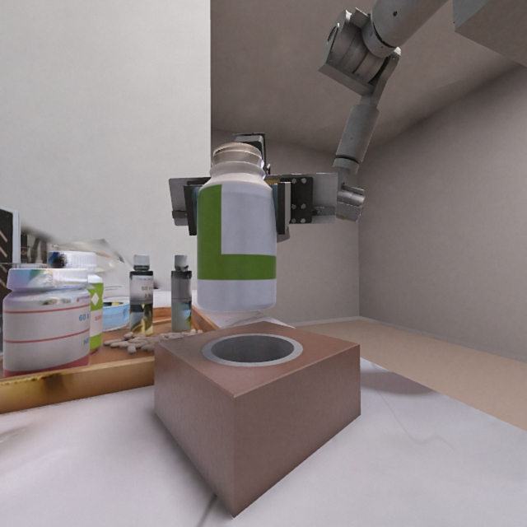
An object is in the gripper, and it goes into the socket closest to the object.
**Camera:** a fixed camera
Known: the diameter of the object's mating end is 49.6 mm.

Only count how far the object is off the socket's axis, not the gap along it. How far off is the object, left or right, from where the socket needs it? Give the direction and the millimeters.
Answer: 10 mm left
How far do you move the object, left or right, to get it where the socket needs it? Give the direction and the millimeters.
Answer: 10 mm right
